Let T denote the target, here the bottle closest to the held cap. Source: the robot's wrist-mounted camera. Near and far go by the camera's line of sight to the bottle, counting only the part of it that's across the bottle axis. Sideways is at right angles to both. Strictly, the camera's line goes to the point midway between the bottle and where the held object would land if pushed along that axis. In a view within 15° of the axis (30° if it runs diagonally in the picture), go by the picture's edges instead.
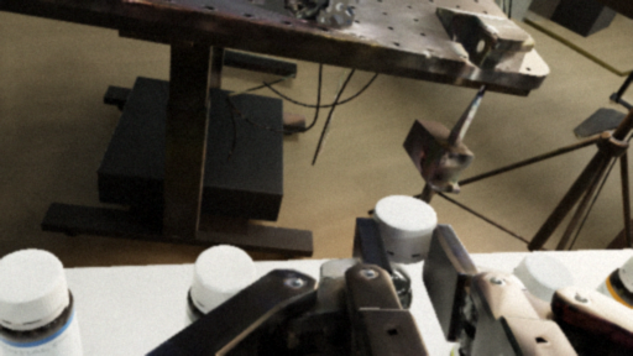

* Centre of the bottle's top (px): (391, 276)
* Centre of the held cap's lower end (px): (399, 244)
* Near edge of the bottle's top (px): (384, 290)
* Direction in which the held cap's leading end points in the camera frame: [-0.07, 0.85, 0.52]
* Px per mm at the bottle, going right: 2.6
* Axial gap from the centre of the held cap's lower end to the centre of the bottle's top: 24.2 mm
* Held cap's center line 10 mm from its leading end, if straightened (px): (408, 224)
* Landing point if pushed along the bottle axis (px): (378, 286)
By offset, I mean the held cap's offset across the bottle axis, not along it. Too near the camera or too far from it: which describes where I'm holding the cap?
Too near the camera.
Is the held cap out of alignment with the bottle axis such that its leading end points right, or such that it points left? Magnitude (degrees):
Right, 11.6°
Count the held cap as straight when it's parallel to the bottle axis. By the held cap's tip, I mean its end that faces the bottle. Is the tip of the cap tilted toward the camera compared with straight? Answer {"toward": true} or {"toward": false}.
{"toward": true}
